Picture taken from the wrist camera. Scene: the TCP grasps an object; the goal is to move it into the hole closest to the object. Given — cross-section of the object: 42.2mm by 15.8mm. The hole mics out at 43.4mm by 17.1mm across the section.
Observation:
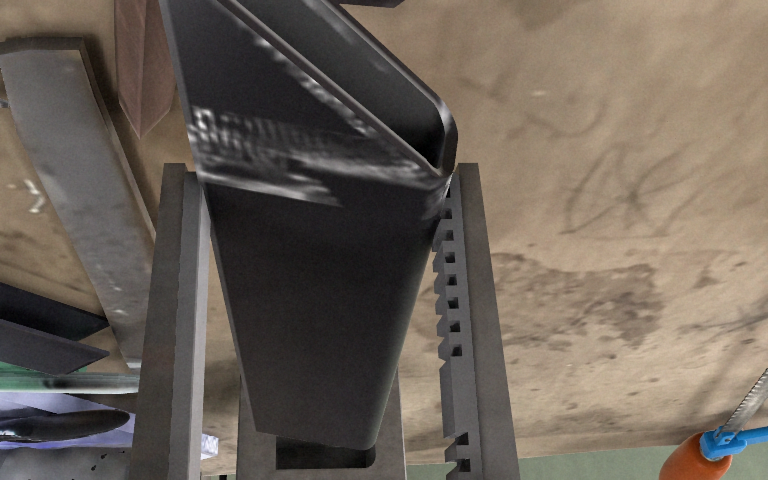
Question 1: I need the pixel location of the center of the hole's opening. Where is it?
(326, 448)
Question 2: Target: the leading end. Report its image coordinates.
(318, 419)
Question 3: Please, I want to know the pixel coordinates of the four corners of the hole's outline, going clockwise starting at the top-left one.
(276, 429), (374, 429), (376, 467), (275, 469)
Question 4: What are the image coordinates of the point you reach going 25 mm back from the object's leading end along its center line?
(319, 395)
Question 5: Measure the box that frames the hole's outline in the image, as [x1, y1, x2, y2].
[275, 429, 376, 469]
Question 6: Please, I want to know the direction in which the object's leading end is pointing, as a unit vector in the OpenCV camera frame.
[-0.09, 0.51, 0.86]
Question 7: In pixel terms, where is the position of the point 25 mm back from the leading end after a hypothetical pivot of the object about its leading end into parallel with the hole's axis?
(325, 395)
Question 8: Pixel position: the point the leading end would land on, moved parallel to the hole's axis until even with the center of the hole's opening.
(303, 470)
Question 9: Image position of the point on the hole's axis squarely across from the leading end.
(345, 394)
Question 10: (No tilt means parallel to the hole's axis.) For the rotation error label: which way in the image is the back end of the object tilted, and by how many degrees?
Left, 4°
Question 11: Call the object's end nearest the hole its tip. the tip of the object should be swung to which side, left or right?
left
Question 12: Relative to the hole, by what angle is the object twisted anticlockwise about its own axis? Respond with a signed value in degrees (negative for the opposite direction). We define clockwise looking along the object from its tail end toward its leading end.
-12
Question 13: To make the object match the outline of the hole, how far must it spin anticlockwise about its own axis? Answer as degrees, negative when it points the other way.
12
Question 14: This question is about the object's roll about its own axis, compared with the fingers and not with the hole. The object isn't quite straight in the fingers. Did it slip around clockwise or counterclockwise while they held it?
It slipped around clockwise, 12 degrees.
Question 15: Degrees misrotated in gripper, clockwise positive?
+12°
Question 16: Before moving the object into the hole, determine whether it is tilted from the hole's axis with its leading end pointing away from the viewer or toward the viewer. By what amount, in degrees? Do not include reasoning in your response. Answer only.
2° away
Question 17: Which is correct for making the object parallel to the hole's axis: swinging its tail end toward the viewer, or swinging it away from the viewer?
Away
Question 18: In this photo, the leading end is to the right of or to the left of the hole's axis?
Left
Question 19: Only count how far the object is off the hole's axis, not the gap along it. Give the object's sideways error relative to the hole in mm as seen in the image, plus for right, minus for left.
-6.5 mm
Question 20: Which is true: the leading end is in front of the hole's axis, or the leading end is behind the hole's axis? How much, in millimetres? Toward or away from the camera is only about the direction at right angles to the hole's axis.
11.7 mm in front
